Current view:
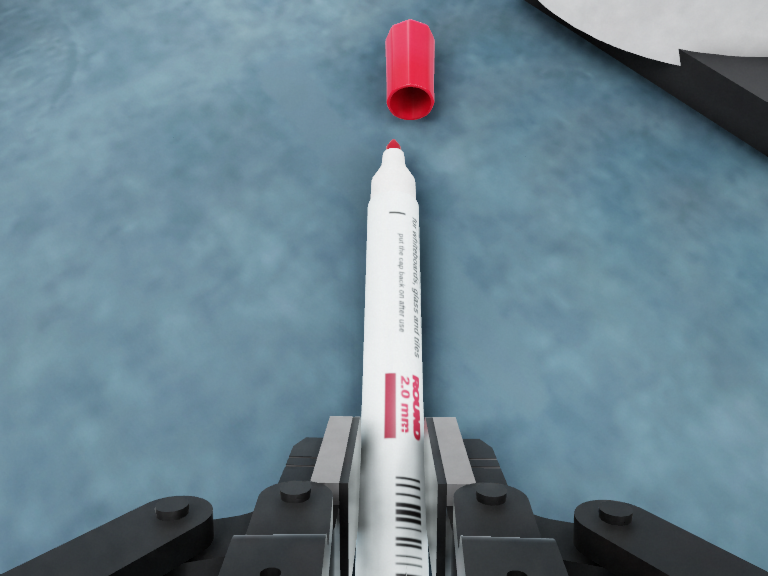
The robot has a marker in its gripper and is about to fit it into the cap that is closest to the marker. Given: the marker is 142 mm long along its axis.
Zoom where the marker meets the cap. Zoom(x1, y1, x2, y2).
zoom(320, 60, 490, 230)
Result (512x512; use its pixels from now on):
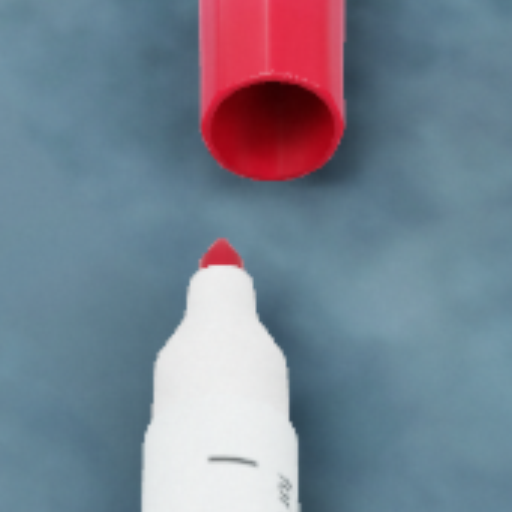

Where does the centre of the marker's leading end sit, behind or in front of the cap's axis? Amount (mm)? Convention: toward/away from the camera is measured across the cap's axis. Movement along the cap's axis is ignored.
In front, 1.6 mm

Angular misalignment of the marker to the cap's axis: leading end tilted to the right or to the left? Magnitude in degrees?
0 deg

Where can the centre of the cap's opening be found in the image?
(272, 130)

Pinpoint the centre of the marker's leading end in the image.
(221, 244)

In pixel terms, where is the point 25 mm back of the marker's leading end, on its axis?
(220, 434)

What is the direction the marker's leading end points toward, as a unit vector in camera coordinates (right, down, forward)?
[0.01, -0.84, 0.55]

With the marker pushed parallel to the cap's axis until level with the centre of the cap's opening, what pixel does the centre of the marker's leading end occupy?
(222, 118)
